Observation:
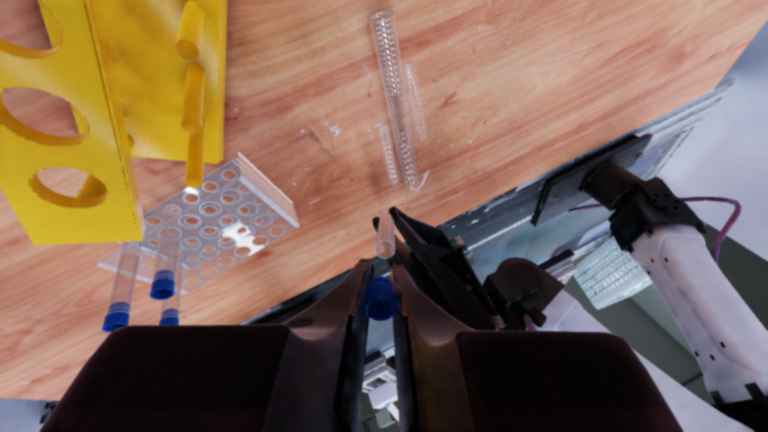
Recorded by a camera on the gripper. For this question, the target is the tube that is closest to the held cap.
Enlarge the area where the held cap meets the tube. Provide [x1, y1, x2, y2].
[330, 240, 430, 340]
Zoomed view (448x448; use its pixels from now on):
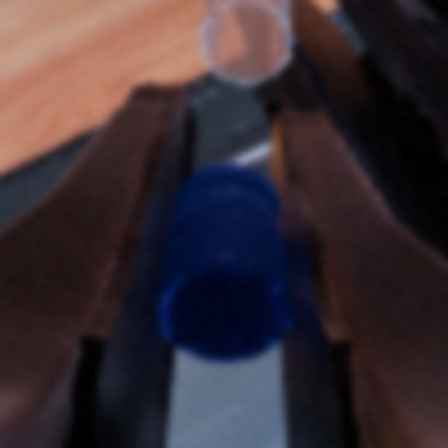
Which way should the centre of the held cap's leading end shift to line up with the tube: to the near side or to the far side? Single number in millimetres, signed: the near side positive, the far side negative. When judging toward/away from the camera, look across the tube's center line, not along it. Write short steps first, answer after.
Leading end at (227, 195), tube at (245, 41)
Gap along the axis ≈ 32.5 mm
Pushed straight in, it lands at (237, 64)
Its miss has a component of 22.6 px to the far side
Scale that way ≈ 6.97 px/mm
Offset = 22.6 / 6.97 = 3.2 mm
Answer: 3.2
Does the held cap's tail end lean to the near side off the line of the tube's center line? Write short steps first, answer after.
Leading end at (227, 195)
10 mm back along its center line: (225, 263)
If it were straight, that would be at (223, 248)
The difference has a component of 15.4 px to the far side
At about 8.75 px/mm, that's 15.4 / 8.75 = 1.8 mm
Its tail end leans asin(1.8 / 10) = 10° that way, so its leading end points to the near side
Answer: no
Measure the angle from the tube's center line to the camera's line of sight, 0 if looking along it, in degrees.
24
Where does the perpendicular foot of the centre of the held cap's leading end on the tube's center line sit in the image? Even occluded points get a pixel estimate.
(237, 168)
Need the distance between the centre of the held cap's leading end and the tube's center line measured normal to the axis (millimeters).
3.4
